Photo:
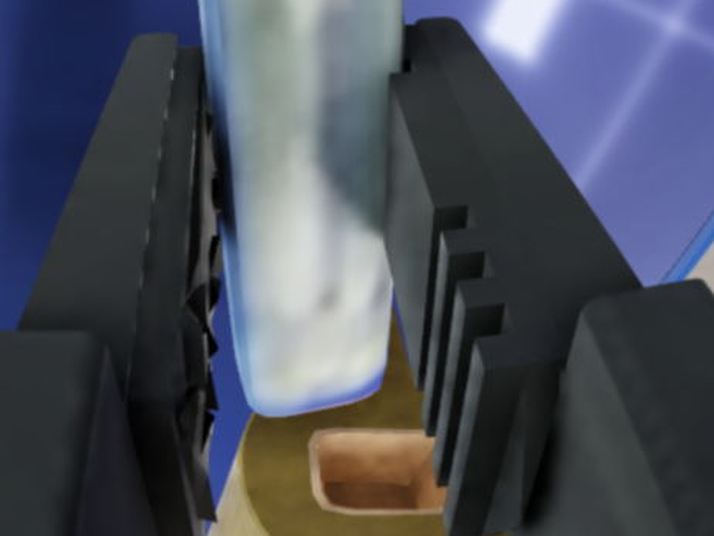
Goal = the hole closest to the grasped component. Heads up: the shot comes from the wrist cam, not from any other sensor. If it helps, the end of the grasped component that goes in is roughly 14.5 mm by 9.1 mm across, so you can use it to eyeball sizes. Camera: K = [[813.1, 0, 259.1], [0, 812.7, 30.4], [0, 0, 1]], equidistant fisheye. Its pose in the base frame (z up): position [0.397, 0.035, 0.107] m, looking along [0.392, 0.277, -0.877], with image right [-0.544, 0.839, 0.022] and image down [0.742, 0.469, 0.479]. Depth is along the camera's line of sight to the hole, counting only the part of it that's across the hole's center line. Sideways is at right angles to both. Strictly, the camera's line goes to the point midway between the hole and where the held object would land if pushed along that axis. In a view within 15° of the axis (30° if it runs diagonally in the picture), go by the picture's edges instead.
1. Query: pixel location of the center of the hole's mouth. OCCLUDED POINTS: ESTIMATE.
(388,470)

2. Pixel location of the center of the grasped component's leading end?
(310,386)

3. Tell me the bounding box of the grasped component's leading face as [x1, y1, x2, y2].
[242, 346, 382, 428]

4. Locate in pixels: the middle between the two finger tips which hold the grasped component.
(299,113)

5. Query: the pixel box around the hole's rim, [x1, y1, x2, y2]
[315, 431, 461, 508]

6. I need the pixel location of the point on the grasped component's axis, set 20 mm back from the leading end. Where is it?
(306,244)

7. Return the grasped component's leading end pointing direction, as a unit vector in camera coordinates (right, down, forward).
[0.06, 0.90, 0.44]

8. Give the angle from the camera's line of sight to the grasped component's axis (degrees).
39°

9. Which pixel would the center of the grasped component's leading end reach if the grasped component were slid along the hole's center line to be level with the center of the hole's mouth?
(292,430)

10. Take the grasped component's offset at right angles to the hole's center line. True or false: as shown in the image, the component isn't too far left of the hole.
False

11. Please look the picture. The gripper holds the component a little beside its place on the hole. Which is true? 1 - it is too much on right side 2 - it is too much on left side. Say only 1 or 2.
2

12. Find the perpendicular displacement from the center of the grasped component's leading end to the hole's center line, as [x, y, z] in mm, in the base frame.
[-3.9, 9.8, 4.7]

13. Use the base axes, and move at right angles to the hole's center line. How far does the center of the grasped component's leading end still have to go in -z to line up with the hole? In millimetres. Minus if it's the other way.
-4.7

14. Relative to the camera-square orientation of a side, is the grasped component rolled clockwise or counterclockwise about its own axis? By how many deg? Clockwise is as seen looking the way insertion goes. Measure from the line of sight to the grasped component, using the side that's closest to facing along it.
counterclockwise, 12°

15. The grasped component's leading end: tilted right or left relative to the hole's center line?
right

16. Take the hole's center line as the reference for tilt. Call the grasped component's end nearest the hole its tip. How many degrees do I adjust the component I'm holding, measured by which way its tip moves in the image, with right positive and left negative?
-14°

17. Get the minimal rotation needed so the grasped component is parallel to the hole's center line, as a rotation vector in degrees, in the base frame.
[-1, 3, -14]

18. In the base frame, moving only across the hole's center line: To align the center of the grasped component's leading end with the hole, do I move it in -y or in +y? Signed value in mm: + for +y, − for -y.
9.8

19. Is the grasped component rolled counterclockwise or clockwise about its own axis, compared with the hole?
counterclockwise

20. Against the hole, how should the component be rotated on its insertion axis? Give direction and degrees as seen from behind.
Clockwise 8°

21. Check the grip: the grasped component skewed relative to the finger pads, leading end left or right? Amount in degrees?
0°

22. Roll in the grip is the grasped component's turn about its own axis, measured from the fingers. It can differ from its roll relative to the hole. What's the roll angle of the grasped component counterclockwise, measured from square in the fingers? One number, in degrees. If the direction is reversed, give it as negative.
9

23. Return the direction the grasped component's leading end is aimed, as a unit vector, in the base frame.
[0.80, 0.59, 0.05]
